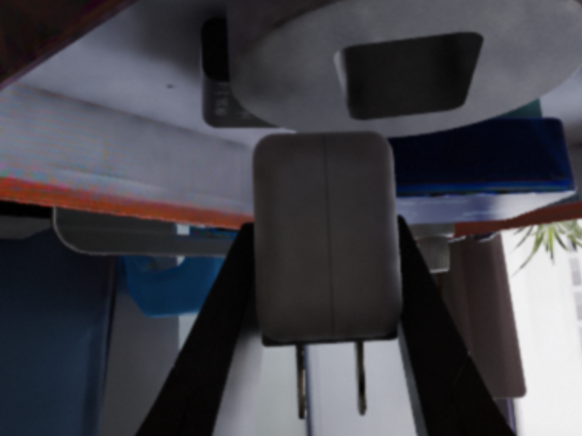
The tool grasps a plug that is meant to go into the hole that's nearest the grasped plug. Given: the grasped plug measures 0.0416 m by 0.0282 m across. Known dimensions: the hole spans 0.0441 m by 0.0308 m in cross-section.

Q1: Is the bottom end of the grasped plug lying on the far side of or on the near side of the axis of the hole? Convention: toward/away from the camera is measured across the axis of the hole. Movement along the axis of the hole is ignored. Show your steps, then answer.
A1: Leading end at [319, 149], hole at [407, 83]
Gap along the axis ≈ 14.8 mm
Pushed straight in, it lands at [315, 88]
Its miss has a component of 4.2 px to the near side
Scale that way ≈ 1.71 px/mm
Offset = 4.2 / 1.71 = 2.5 mm
=> Near side
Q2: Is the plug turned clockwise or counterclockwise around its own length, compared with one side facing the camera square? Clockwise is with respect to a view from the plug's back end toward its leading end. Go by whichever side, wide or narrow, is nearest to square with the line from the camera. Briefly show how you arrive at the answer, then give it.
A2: Across its leading end, its midline runs from [263, 151] to [374, 147]
Square to the camera, that would run from [263, 151] to [375, 146]
So it's rolled about 2° clockwise
=> Clockwise
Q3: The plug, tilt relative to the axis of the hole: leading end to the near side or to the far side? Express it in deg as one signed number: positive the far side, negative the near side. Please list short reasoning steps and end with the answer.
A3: If it were straight, the plug would be seen about 73° from end-on
It's seen about 76° from end-on
Its back end leans 76 - 73 = 3° to the far side, so its leading end points to the near side
=> -3
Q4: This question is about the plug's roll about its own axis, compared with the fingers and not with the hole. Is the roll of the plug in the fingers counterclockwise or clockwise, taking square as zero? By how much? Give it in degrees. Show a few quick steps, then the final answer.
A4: Across its leading end, its midline runs from [263, 151] to [374, 147]
Square in the fingers, that would run from [264, 152] to [375, 145]
So it's rolled about 7° clockwise
=> 7° clockwise
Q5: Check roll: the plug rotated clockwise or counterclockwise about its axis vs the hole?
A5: Clockwise
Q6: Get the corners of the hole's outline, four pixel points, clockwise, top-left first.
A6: [330, 48], [487, 28], [463, 109], [350, 121]
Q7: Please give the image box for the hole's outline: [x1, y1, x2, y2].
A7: [330, 28, 487, 121]
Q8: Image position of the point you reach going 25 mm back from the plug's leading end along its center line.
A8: [324, 258]
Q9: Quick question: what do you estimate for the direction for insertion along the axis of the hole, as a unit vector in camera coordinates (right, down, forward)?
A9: [-0.08, -0.98, 0.18]
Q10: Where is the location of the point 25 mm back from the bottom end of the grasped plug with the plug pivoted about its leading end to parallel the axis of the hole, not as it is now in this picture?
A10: [327, 257]
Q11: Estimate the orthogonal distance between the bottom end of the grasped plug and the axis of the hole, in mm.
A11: 21.8
